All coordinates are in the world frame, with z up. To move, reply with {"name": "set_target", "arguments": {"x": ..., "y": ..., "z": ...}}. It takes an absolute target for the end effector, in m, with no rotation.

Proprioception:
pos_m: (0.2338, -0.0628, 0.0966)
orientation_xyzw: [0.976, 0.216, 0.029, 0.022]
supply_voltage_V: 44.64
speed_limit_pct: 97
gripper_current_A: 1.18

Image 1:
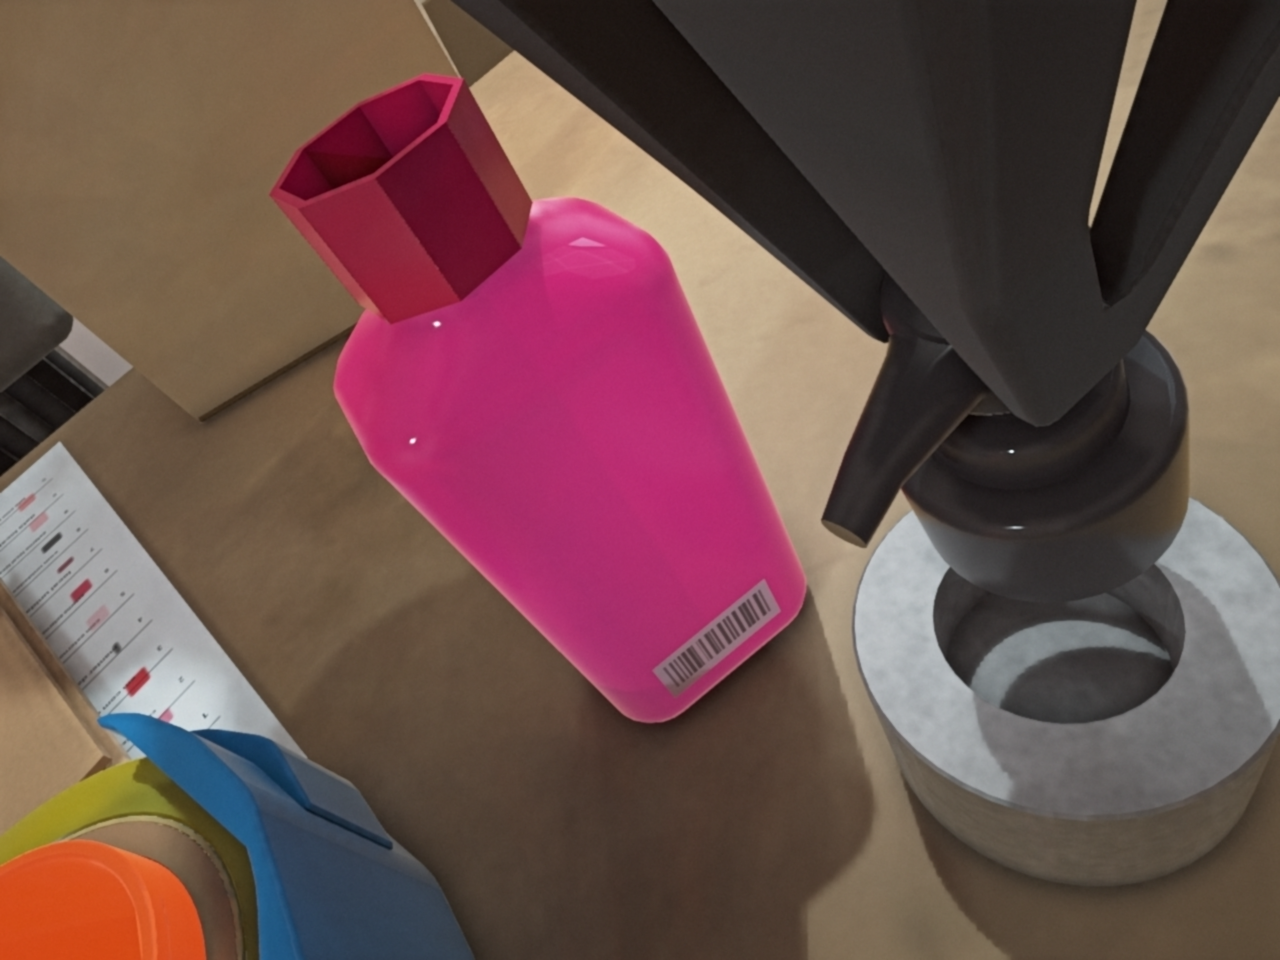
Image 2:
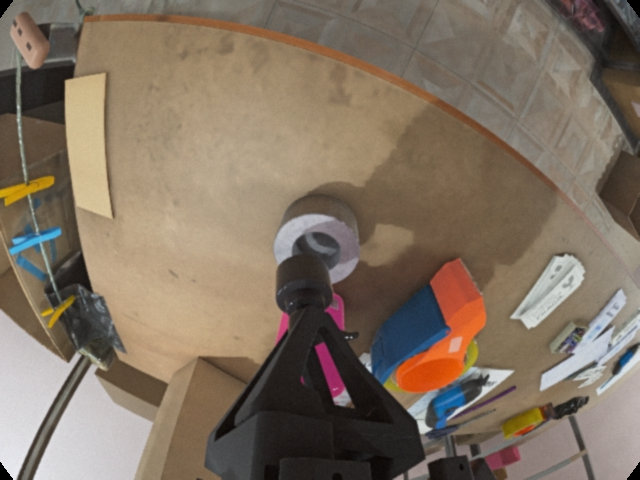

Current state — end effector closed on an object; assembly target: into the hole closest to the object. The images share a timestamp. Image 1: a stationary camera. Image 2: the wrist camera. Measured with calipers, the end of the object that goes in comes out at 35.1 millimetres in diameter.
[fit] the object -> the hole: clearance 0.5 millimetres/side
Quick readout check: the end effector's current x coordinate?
0.2338
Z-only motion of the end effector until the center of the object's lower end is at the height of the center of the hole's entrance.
{"name": "set_target", "arguments": {"x": 0.2338, "y": -0.0628, "z": 0.0726}}
